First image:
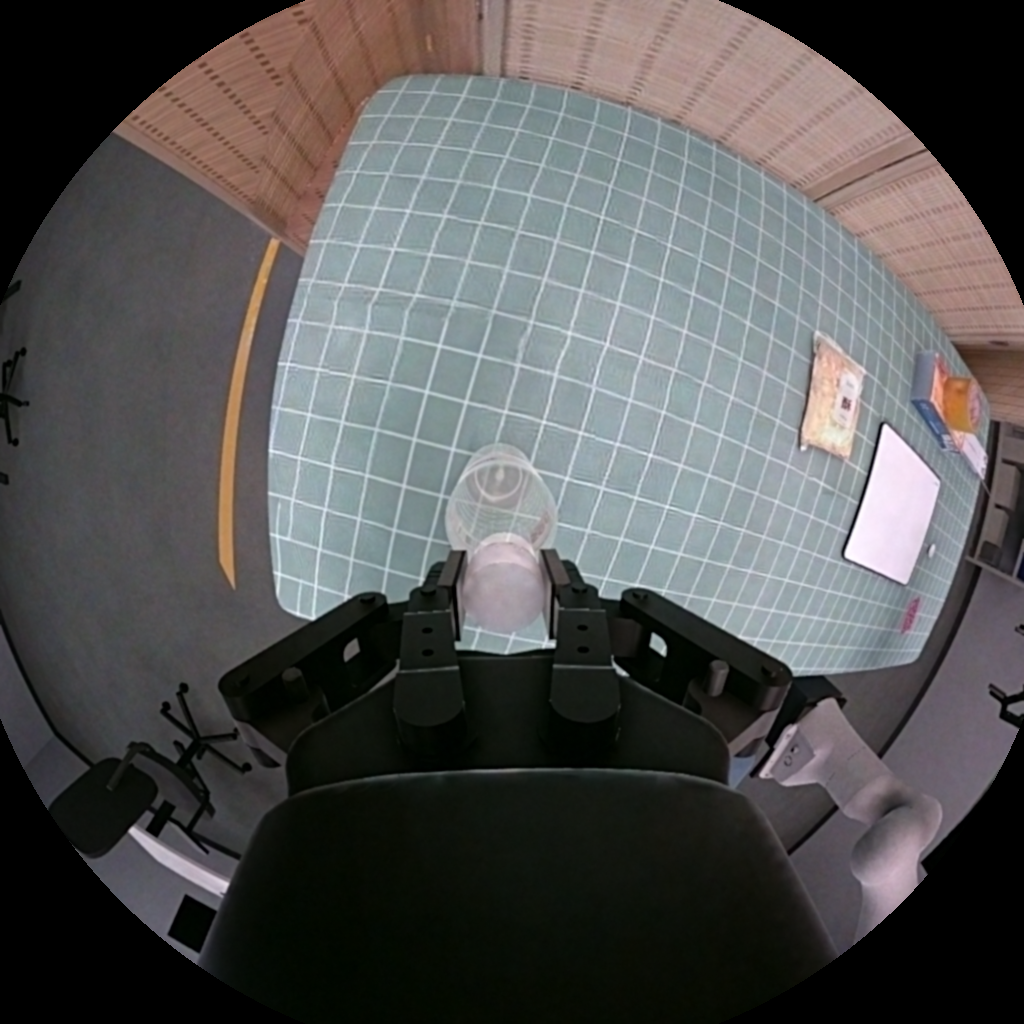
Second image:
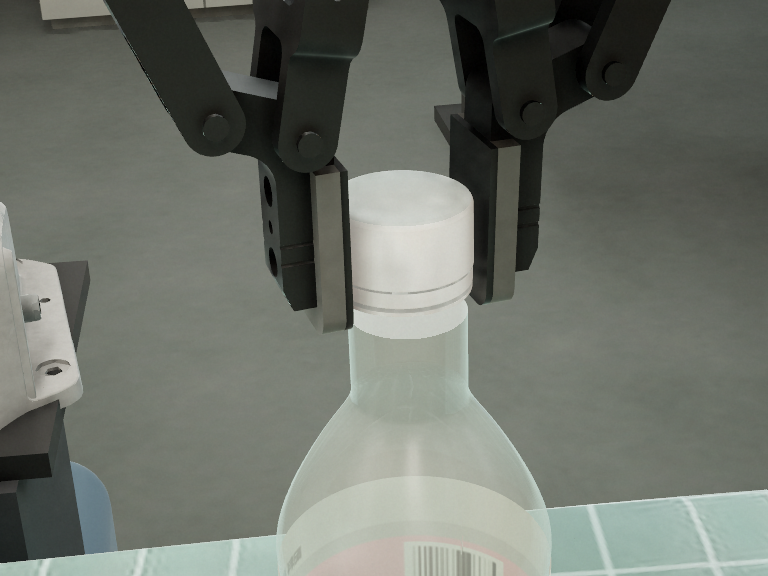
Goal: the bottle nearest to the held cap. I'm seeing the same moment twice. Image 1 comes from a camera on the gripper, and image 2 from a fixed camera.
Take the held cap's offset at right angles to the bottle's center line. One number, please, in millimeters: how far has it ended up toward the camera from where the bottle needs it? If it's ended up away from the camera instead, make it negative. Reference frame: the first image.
-4.9 mm
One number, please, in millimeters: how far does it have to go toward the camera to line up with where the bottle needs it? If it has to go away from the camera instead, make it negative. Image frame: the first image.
+4.9 mm
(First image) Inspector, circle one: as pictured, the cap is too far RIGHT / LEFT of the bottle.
Left
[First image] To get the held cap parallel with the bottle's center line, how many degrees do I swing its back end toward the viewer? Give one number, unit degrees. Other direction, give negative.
0
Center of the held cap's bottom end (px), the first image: (503, 576)
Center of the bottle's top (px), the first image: (504, 561)
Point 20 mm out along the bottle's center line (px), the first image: (505, 582)
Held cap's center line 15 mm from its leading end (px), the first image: (503, 592)
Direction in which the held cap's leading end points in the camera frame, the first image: [-0.03, -0.26, 0.96]
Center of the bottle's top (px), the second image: (407, 309)
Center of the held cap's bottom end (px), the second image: (401, 284)
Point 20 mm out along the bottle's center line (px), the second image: (405, 225)
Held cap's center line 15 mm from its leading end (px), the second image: (400, 221)
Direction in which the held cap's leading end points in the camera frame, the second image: [0.02, 0.89, 0.45]
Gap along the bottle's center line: 3.7 mm
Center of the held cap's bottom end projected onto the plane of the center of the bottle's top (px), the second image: (402, 299)
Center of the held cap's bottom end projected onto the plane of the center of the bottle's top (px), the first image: (503, 572)
